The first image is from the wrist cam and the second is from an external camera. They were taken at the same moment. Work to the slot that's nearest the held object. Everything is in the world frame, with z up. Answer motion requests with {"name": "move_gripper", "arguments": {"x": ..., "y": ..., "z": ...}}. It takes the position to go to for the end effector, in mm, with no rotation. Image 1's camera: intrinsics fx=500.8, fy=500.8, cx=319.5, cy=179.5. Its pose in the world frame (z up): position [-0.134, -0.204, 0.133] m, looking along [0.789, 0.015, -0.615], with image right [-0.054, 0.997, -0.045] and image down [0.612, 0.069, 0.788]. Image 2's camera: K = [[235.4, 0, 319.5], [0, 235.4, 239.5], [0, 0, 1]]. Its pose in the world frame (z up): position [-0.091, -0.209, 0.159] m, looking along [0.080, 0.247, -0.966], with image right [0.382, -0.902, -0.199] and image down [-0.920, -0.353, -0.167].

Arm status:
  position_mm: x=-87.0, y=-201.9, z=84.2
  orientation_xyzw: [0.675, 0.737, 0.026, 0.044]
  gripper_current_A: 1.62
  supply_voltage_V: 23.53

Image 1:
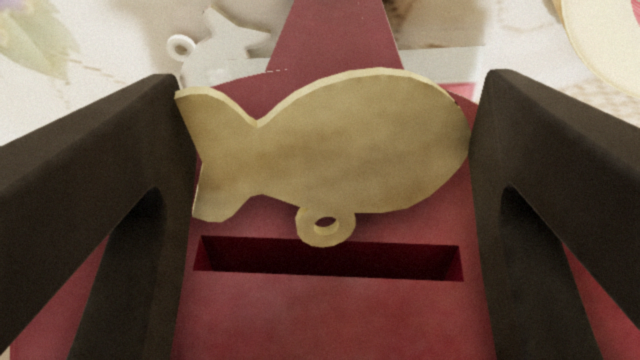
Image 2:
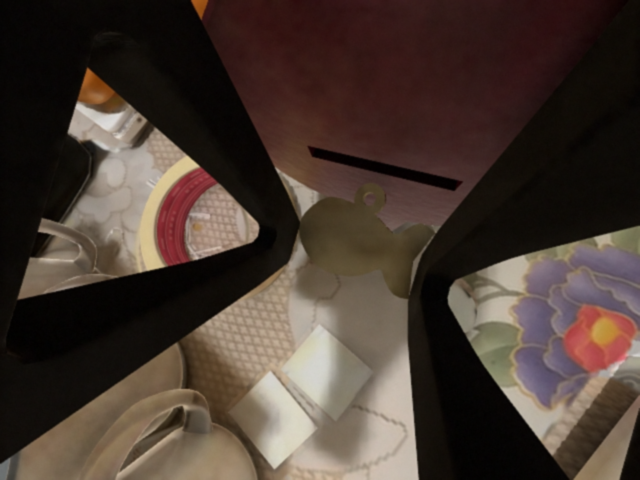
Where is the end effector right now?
x=-87.0, y=-201.9, z=84.2
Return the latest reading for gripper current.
1.62 A
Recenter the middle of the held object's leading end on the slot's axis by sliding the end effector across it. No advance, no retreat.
{"name": "move_gripper", "arguments": {"x": -87.0, "y": -201.3, "z": 83.9}}
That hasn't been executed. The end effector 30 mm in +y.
{"name": "move_gripper", "arguments": {"x": -87.0, "y": -171.9, "z": 84.2}}
